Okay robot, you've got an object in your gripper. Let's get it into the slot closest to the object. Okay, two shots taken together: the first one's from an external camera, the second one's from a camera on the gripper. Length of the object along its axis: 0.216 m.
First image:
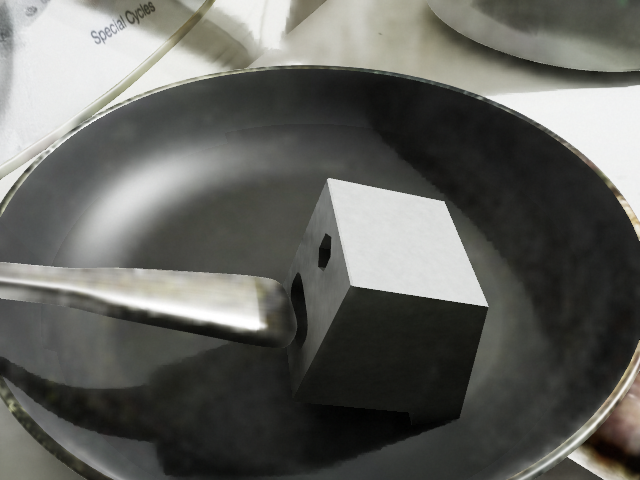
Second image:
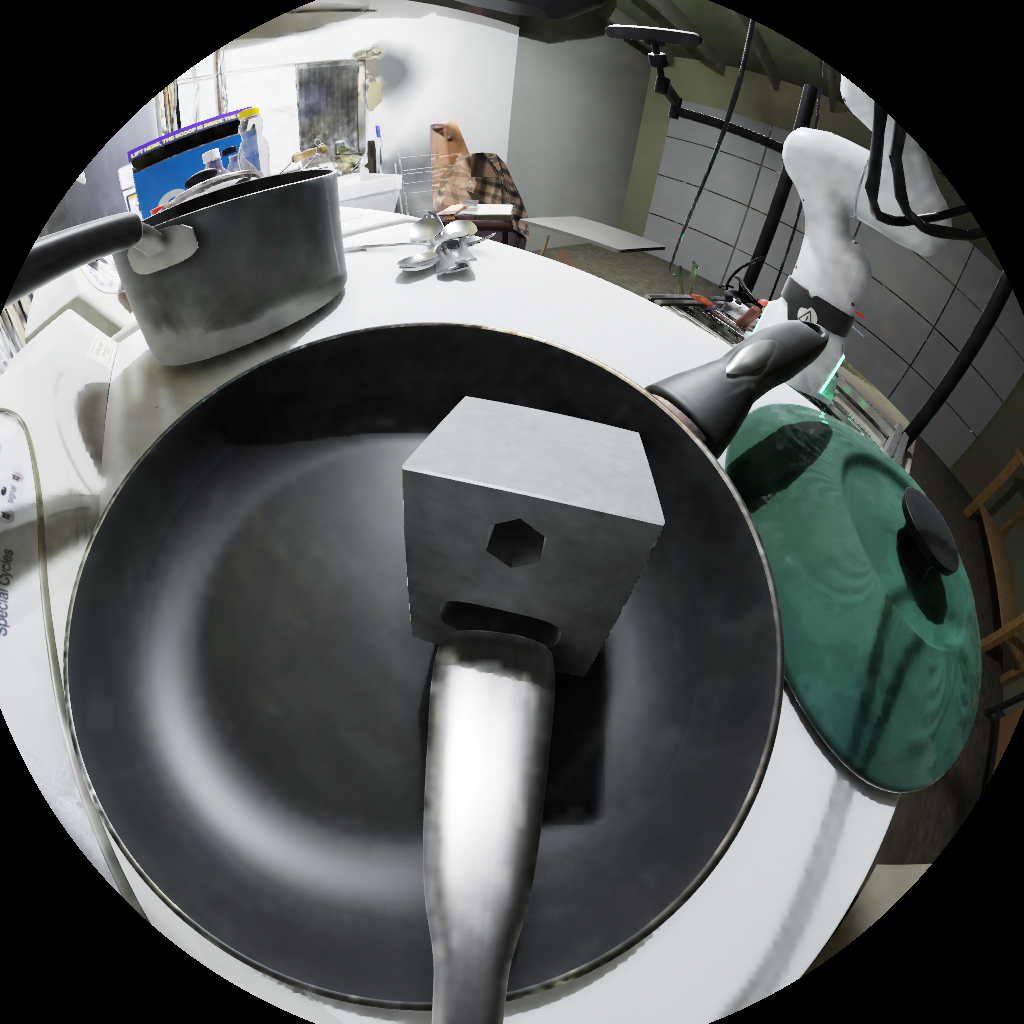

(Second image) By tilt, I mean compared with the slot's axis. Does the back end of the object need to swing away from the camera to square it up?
Yes
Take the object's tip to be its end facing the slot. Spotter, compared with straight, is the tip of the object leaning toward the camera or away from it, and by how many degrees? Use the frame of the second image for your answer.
Away from the camera, 6°
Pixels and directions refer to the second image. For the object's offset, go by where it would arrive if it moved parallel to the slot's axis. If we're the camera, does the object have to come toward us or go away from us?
toward us
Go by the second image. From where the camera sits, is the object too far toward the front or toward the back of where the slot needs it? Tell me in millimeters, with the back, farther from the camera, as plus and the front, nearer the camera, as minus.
+2.3 mm
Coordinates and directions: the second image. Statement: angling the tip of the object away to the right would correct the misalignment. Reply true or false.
true
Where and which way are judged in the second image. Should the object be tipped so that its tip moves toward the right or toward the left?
Its tip should move toward the right.
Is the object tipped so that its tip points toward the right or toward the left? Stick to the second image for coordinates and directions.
Its tip points toward the left.
